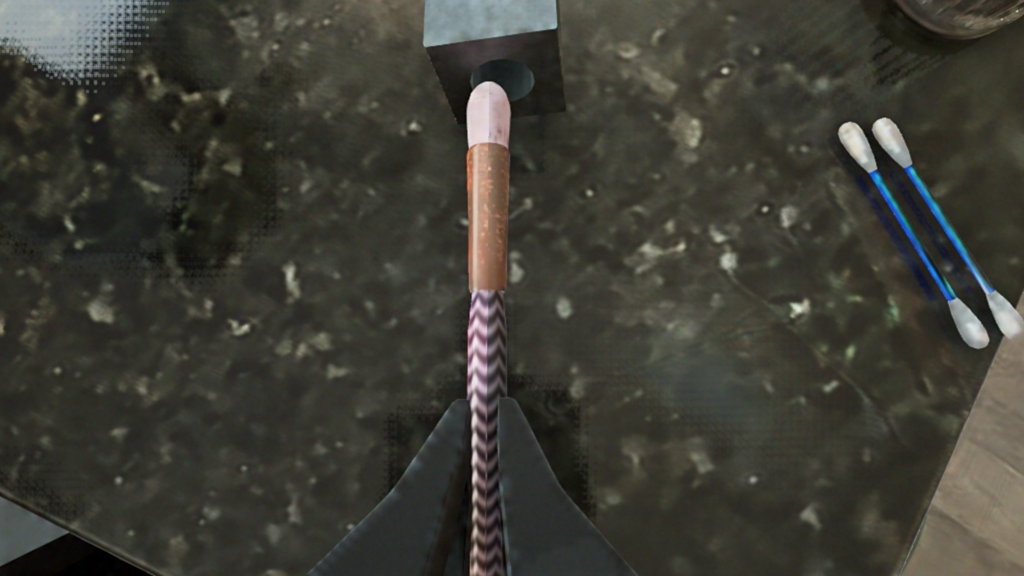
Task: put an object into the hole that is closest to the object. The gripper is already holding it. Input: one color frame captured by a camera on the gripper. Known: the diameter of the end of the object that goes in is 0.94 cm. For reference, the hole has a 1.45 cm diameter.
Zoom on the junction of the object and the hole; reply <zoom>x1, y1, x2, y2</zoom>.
<zoom>360, 0, 660, 300</zoom>
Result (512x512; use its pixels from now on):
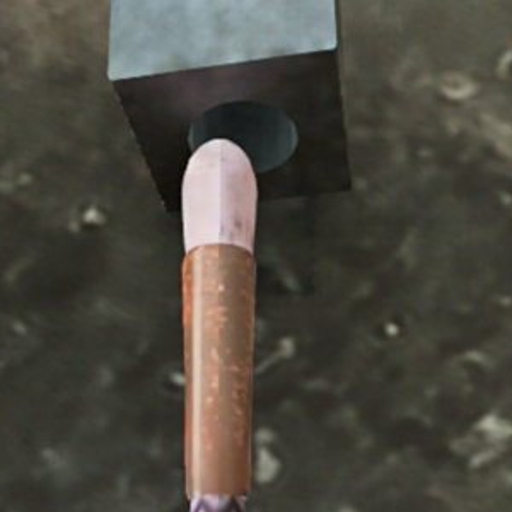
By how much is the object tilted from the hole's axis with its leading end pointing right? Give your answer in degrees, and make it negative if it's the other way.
1.0
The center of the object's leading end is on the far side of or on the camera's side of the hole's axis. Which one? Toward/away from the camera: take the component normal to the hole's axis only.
Camera's side
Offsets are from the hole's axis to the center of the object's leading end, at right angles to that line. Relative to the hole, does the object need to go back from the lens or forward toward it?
Back from the lens, 3.6 mm.
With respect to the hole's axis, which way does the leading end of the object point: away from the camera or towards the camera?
Towards
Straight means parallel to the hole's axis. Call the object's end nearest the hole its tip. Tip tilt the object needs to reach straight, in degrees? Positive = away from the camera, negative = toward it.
+10.0°
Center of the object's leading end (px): (220, 143)
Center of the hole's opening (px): (243, 139)
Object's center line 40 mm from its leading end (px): (218, 445)
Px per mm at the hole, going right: 7.4
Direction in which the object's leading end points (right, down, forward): [0.00, -0.99, 0.16]
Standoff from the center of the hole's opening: 3.6 mm
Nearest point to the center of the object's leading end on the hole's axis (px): (243, 161)
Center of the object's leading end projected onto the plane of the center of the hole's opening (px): (219, 121)
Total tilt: 10.0°
